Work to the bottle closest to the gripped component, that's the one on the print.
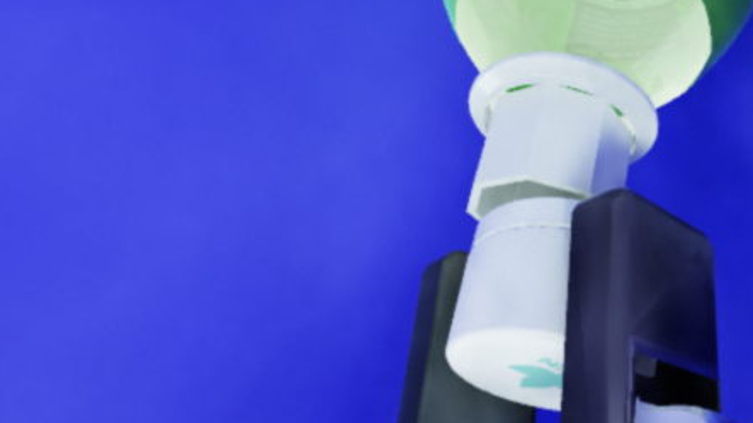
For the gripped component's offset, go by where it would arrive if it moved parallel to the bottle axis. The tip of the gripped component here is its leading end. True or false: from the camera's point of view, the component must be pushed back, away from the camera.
False

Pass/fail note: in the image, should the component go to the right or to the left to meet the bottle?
To the left

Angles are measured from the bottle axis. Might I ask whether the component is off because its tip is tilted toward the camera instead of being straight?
No

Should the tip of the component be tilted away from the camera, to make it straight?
No
